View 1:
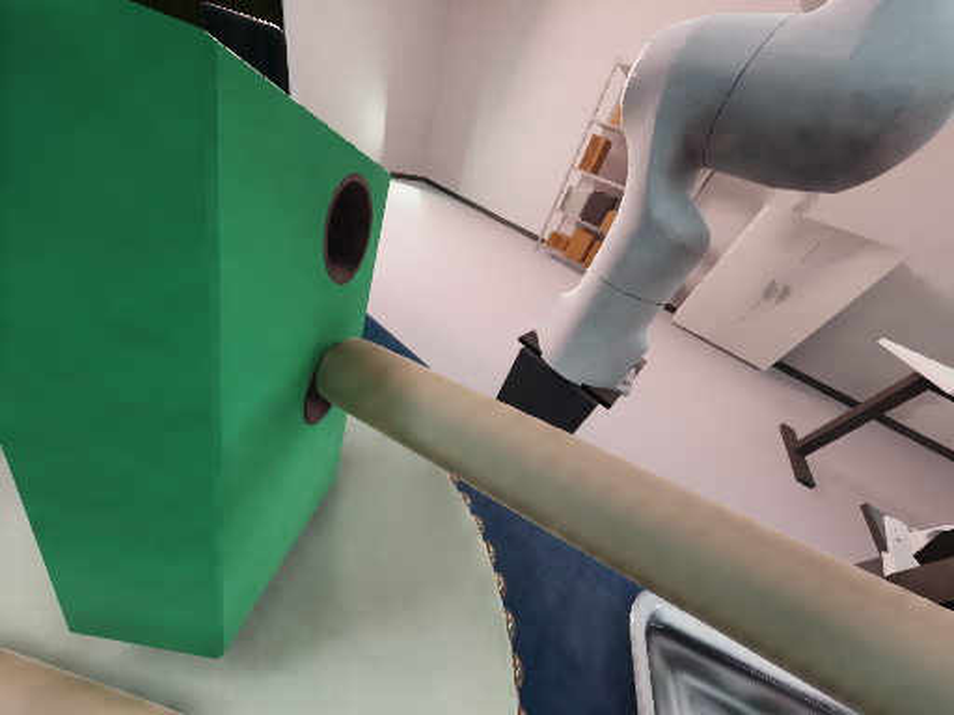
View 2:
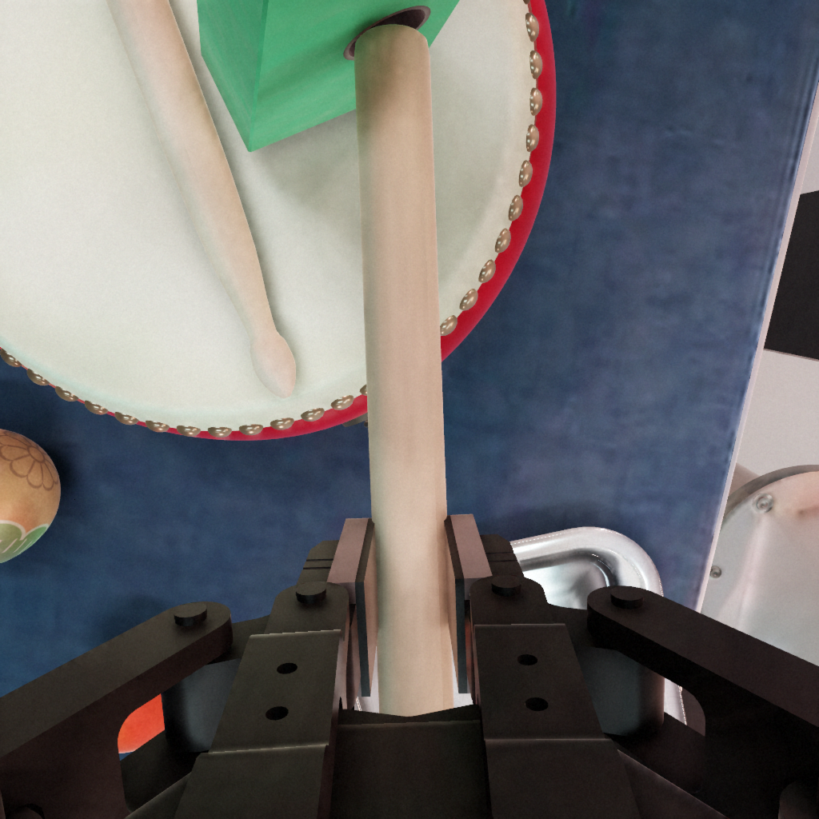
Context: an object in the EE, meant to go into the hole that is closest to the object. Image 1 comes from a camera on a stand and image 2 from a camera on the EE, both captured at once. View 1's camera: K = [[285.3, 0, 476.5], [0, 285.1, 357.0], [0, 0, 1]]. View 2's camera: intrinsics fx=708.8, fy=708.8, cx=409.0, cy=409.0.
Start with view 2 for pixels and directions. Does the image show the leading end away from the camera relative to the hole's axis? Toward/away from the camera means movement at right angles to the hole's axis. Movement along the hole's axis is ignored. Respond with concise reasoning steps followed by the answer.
View 2: leading end at [391, 36], hole at [386, 34]
View 1: leading end at [340, 365], hole at [329, 382]
Let g be the gap along the axis, d the offset away from view 2's camera, and s the offset to the right in view 2
s ≈ 0.6 mm
In view 2 it looks 0.8 mm out along the axis: 0.96 g + 0.28 d = 0.8
In view 1 it looks -4.5 mm across the axis (down is positive): 0.56 d - 0.83 s = -4.5
Solving: g = 2.9 mm, d = -7.1 mm
Answer: No
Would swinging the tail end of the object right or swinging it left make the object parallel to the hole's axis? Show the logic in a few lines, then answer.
Leading end at [391, 36]
50 mm back along its center line: [399, 266]
If it were straight, that would be at [483, 249]
The difference has a component of 80.9 px left
At about 4.48 px/mm, that's 80.9 / 4.48 = 18.1 mm
Its tail end leans asin(18.1 / 50) = 21° that way, so its leading end points right
Answer: Right
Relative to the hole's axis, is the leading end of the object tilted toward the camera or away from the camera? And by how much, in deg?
13° away
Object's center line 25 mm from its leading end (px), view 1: [426, 410]
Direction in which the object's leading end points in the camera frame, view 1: [-0.87, -0.37, 0.32]
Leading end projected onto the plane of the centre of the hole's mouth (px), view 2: [385, 23]
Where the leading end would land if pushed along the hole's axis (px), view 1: [328, 362]
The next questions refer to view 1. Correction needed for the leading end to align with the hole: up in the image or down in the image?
Down
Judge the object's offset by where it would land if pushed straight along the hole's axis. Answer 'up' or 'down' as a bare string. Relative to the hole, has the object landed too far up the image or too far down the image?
up
